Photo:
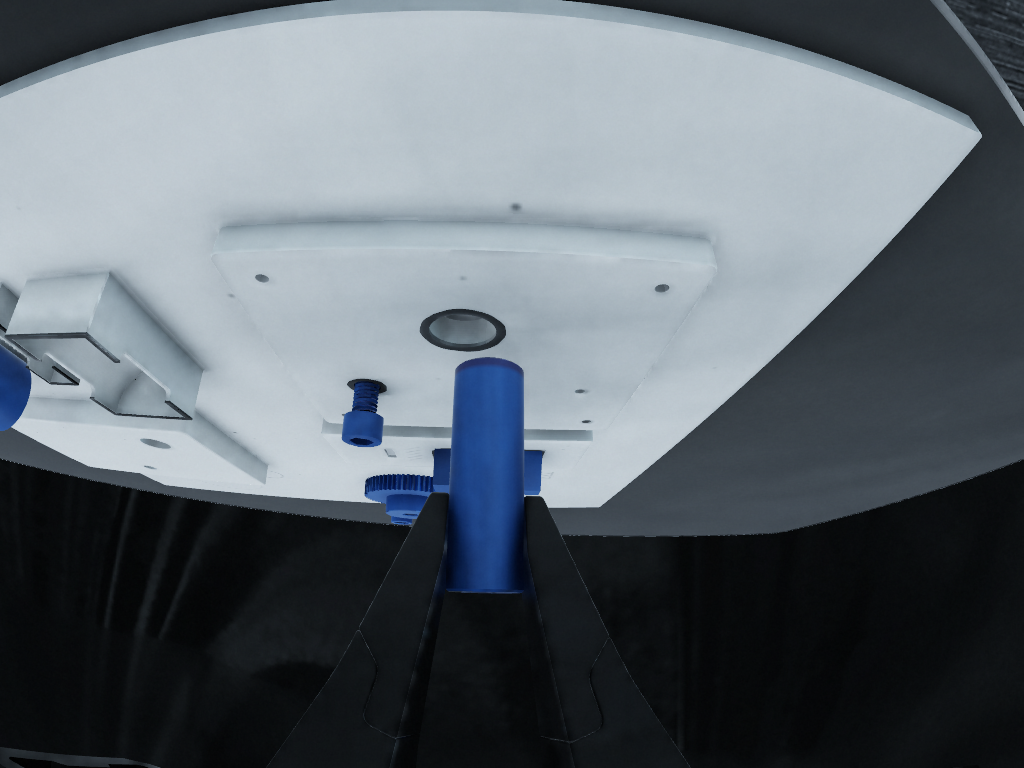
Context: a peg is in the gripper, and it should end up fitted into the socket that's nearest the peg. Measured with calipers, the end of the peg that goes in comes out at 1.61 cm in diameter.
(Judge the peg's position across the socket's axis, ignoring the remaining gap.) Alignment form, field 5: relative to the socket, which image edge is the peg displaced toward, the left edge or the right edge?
Right edge
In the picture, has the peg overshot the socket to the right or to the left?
It has overshot to the right.
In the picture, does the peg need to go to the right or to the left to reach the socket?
It needs to go to the left.
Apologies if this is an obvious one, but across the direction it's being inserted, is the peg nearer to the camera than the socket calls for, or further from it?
nearer
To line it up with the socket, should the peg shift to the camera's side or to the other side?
the other side
